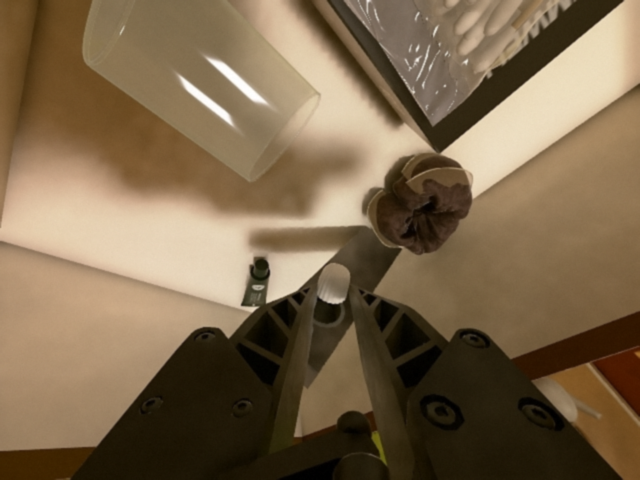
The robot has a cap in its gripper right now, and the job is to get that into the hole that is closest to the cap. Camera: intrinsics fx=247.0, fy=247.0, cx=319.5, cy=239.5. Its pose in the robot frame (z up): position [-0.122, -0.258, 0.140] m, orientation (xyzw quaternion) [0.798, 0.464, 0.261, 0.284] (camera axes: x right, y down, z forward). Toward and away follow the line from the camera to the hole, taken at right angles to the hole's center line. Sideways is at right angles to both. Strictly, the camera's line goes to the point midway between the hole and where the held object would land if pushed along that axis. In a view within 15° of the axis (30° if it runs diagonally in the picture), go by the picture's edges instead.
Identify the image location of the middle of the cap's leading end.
(330, 292)

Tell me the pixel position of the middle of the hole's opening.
(324, 307)

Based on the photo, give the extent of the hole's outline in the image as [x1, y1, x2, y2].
[307, 292, 340, 323]

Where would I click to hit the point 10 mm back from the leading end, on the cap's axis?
(335, 276)

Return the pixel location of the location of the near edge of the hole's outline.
(317, 321)

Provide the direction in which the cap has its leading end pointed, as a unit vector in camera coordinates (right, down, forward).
[-0.21, 0.86, 0.47]

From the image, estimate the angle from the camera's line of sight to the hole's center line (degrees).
36

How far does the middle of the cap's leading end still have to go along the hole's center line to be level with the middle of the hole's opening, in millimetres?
12.6 mm

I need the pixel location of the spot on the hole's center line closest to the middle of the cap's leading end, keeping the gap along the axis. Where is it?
(331, 293)

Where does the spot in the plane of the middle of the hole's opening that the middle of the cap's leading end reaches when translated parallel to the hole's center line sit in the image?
(323, 306)

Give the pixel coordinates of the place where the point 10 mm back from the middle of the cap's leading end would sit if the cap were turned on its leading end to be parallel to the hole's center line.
(337, 279)

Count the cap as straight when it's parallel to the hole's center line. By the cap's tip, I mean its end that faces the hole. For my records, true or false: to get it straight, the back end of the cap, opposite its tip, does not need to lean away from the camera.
True

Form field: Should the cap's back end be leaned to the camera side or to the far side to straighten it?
The back end should be leaned 11° to the camera side.

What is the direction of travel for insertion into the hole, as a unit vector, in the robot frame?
[0.75, -0.67, 0.00]

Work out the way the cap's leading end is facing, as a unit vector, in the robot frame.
[0.74, -0.63, 0.23]

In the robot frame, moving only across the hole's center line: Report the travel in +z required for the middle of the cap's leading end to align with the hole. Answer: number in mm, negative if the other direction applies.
0.5

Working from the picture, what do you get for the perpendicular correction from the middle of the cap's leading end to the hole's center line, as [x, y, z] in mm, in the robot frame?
[0.1, 0.1, 0.5]

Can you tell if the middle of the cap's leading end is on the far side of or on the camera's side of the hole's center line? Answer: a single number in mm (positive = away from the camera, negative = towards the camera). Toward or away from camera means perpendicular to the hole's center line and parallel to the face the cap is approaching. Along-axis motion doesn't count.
0.3

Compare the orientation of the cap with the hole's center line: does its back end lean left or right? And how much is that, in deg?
8 degrees left

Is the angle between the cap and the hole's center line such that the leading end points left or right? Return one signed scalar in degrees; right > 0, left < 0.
8
